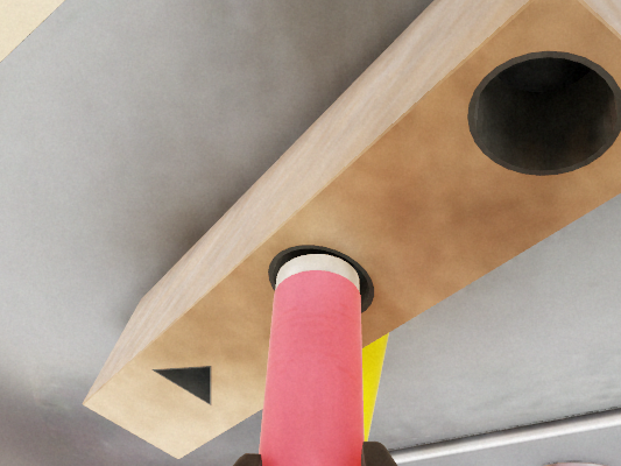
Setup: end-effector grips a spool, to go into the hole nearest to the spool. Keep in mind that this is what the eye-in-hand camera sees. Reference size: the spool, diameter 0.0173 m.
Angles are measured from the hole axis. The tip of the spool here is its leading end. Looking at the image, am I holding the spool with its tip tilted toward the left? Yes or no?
Yes
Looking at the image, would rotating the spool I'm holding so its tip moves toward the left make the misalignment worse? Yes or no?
Yes
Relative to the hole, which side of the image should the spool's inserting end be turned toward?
Right
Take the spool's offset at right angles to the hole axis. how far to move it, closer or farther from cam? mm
farther, 6.3 mm
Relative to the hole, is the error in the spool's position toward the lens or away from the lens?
Toward the lens
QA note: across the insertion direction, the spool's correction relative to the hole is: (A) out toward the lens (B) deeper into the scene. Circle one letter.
B
